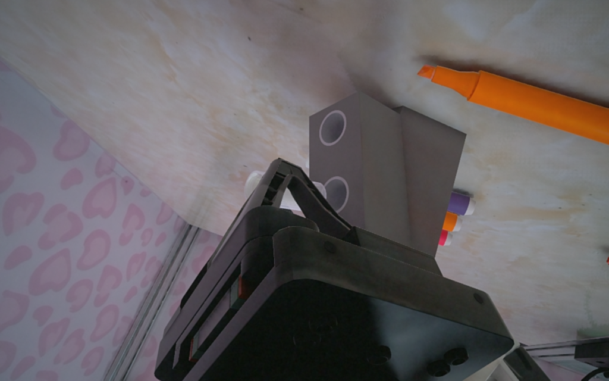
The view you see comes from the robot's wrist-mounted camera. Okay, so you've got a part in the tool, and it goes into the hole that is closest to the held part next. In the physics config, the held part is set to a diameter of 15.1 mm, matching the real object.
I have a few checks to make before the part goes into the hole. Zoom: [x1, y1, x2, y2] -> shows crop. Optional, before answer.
[210, 140, 360, 290]
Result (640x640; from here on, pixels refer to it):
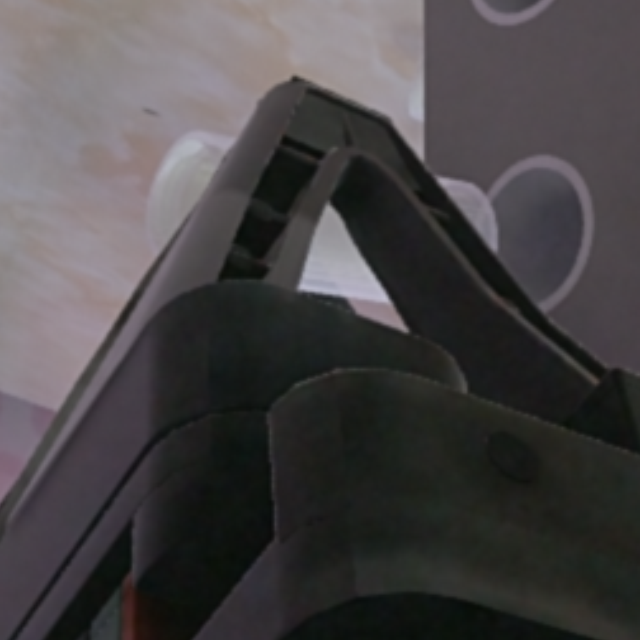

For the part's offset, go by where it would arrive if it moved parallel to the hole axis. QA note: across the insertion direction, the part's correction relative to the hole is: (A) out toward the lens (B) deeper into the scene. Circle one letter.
B

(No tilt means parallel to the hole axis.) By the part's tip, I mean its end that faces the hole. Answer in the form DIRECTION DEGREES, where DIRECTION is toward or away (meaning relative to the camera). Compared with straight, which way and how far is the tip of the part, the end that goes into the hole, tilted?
toward 2

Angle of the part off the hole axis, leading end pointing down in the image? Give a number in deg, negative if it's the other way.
-5

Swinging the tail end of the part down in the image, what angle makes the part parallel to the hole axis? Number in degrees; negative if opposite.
-5
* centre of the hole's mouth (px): (529, 236)
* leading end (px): (454, 246)
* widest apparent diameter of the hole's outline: 142 px
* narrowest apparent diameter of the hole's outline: 100 px
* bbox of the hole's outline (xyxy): [479, 167, 583, 306]
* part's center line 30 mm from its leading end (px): (236, 211)
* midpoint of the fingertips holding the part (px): (290, 186)
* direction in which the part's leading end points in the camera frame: [0.78, 0.13, 0.62]
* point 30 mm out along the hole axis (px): (344, 182)
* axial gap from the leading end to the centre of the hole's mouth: 13.8 mm
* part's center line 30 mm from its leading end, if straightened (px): (248, 189)
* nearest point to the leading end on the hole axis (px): (449, 212)
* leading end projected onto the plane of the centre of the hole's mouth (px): (535, 268)
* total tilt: 5°
